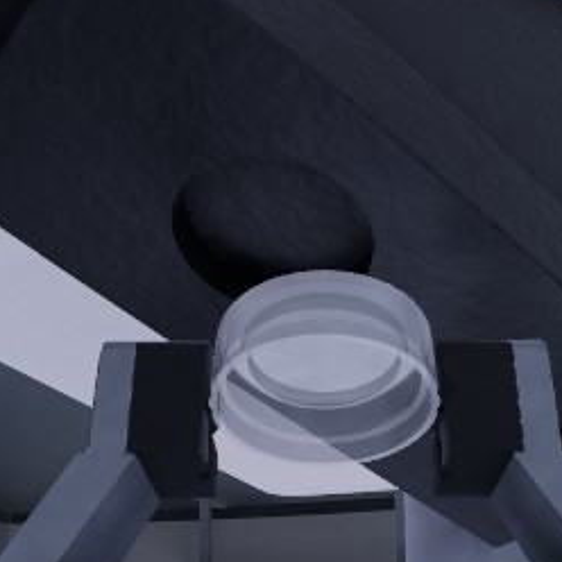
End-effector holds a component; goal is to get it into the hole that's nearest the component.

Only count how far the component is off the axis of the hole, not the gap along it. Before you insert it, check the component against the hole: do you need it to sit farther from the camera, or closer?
Closer

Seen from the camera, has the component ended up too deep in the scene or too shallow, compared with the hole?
Too deep

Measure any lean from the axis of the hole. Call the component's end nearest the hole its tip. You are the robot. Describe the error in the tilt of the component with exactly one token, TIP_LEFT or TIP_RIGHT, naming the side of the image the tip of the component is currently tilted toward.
TIP_LEFT

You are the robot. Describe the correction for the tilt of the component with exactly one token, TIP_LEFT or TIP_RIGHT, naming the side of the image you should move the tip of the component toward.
TIP_RIGHT

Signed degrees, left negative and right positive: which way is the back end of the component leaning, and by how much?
+10°

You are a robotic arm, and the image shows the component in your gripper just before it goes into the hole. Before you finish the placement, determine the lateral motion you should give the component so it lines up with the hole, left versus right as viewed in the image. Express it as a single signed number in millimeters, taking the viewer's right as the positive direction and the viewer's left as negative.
-12 mm
